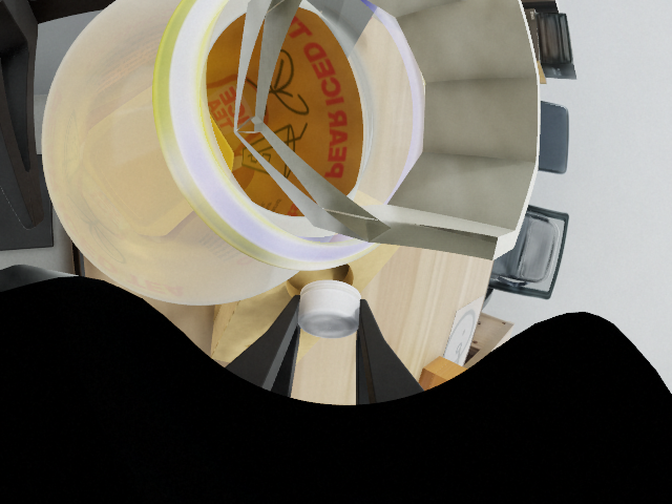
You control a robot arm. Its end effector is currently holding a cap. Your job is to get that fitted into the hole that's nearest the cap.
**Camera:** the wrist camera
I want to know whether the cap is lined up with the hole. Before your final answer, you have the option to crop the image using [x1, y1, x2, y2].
[270, 230, 420, 380]
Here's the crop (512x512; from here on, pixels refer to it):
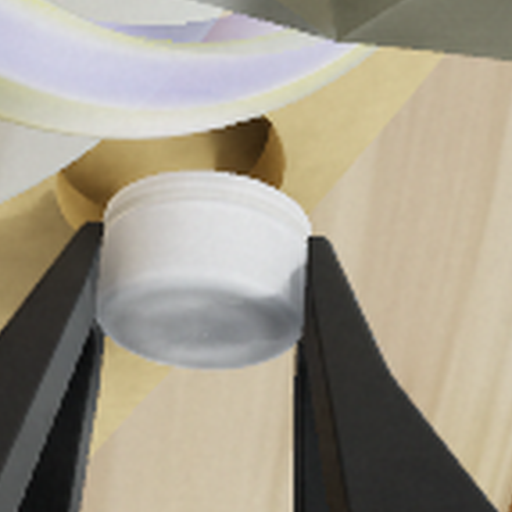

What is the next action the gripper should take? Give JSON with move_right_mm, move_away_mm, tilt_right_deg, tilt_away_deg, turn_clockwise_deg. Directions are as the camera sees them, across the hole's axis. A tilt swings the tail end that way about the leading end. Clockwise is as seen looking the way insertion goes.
{"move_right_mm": -3.3, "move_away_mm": -4.6, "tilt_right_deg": 15, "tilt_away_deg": -9, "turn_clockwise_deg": 0}
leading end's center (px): (206, 231)
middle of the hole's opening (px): (171, 180)
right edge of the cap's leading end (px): (311, 231)
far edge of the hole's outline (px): (189, 254)
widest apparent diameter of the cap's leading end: 208 px
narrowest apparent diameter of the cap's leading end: 111 px
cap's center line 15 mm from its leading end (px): (198, 323)
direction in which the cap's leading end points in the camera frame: [0.06, -0.75, 0.66]
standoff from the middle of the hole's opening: 7.1 mm
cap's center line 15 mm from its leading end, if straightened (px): (226, 312)
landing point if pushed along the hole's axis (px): (198, 197)
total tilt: 17°
